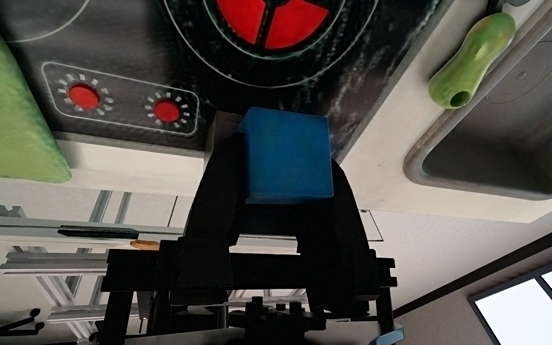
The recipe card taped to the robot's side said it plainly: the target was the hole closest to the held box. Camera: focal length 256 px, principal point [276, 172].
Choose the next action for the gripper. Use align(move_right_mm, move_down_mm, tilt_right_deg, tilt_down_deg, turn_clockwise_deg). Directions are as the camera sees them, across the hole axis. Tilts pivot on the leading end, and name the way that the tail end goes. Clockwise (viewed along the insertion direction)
align(1.1, -1.3, 0, 0, 4)
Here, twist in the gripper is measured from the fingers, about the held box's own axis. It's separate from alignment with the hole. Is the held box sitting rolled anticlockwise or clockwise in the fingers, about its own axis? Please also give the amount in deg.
5.2 deg anticlockwise
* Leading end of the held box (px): [264, 170]
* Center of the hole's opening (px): [265, 169]
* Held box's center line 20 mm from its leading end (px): [281, 159]
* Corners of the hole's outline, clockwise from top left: [232, 129], [298, 141], [297, 207], [226, 201]
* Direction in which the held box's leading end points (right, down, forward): [-0.36, 0.20, 0.91]
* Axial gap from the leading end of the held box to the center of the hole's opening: 2 mm
